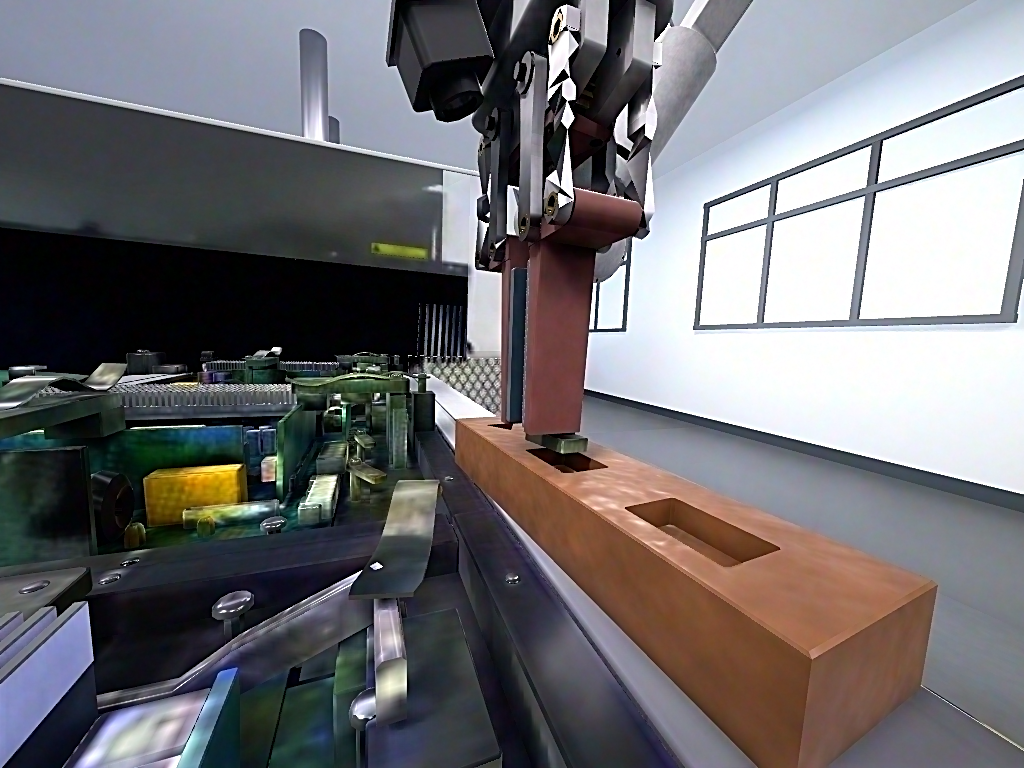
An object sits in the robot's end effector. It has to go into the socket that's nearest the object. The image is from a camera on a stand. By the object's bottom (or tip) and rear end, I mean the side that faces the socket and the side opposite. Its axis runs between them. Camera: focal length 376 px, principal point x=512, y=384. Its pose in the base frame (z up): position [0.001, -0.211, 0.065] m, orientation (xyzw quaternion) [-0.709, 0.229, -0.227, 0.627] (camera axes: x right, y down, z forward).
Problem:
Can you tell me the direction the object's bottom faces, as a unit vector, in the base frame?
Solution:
[-0.06, -0.01, -1.00]
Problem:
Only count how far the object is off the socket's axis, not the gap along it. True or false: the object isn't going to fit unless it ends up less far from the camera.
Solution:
True
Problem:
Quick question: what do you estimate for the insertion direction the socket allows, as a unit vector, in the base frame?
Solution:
[0.00, 0.00, -1.00]
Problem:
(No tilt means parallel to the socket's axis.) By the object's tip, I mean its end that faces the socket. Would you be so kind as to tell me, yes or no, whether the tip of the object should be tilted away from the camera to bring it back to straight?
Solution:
Yes
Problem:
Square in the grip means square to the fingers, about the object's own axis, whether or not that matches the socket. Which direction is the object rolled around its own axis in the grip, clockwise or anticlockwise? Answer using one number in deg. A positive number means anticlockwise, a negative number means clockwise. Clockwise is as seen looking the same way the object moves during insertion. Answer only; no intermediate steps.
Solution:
11
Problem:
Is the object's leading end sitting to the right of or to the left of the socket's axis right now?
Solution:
left
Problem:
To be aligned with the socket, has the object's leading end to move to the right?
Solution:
yes
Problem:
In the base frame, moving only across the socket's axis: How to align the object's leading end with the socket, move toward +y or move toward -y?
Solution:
-y
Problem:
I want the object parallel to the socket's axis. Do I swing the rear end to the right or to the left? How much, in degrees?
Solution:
2° left
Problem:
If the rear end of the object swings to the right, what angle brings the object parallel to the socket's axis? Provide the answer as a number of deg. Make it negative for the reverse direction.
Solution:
-2
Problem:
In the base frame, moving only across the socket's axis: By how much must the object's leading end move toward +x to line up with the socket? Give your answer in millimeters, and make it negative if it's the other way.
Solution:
-0.8
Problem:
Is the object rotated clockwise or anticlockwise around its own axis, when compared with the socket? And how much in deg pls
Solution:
7° anticlockwise
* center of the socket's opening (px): x=564, y=458
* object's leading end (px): x=554, y=445
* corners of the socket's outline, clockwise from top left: x=524, y=449, x=564, y=445, x=610, y=467, x=565, y=473
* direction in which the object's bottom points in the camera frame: [-0.08, 0.99, 0.06]
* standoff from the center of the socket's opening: 3.4 mm
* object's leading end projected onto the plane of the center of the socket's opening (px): x=554, y=453
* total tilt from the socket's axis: 4°
